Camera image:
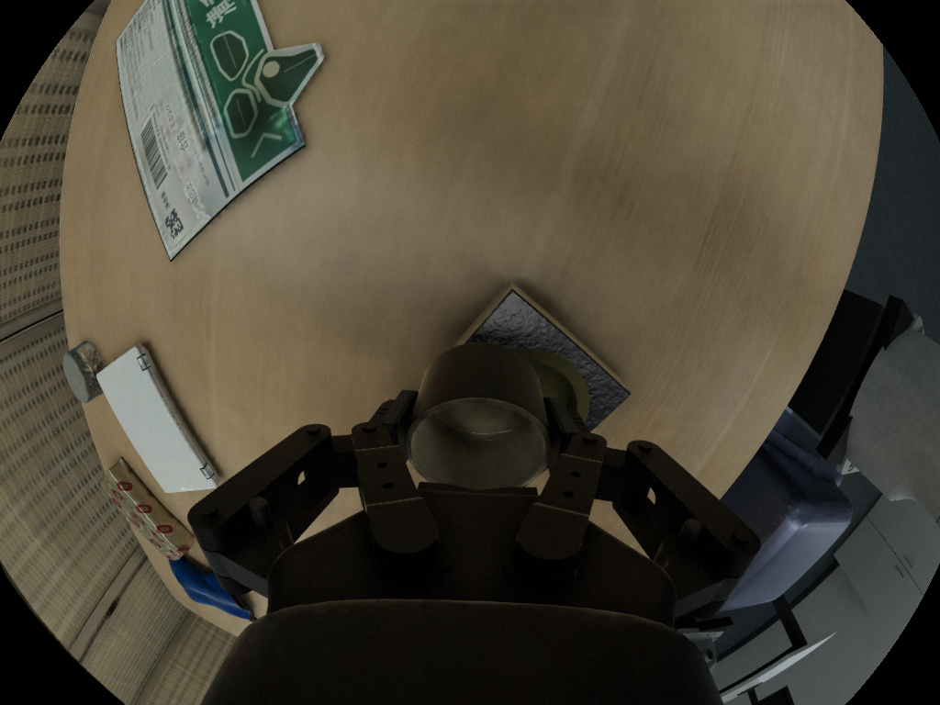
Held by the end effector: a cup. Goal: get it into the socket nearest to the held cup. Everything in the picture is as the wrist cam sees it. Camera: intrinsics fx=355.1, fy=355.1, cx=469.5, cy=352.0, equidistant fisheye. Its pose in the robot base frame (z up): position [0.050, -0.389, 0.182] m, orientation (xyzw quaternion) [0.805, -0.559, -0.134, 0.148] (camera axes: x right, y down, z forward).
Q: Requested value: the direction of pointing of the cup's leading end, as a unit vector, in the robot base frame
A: [0.15, 0.05, -0.99]
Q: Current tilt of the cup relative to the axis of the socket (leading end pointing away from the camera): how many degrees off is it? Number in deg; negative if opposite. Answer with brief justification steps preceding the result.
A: If it were straight, the cup would be seen about 29° from end-on
It's seen about 38° from end-on
Its rear end leans 38 - 29 = 9° further from the camera, so its leading end points nearer to the camera
So: -9
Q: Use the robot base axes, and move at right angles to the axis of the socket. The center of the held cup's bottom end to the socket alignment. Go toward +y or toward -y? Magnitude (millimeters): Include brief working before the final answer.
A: Move to the right ≈ 20.9 mm, along [0.44, -0.90, 0.00]
Move further from the camera ≈ 22.8 mm, along [-0.90, -0.44, 0.00]
y: 20.9 × -0.9 + 22.8 × -0.44 = -28.8 mm
So: 28.8 mm -y
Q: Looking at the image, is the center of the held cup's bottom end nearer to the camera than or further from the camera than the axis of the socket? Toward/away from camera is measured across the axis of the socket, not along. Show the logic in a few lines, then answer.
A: Leading end at (480, 392), socket at (524, 410)
Gap along the axis ≈ 17.1 mm
Pushed straight in, it lands at (481, 376)
Its miss has a component of 37.9 px nearer to the camera
Scale that way ≈ 1.67 px/mm
Offset = 37.9 / 1.67 = 22.7 mm
So: nearer
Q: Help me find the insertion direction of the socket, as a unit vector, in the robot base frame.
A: [0.00, 0.00, -1.00]
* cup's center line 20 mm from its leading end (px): (479, 421)
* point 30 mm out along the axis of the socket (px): (529, 445)
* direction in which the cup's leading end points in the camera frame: [0.05, -0.53, 0.85]
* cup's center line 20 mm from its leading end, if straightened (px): (479, 415)
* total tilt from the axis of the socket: 9°
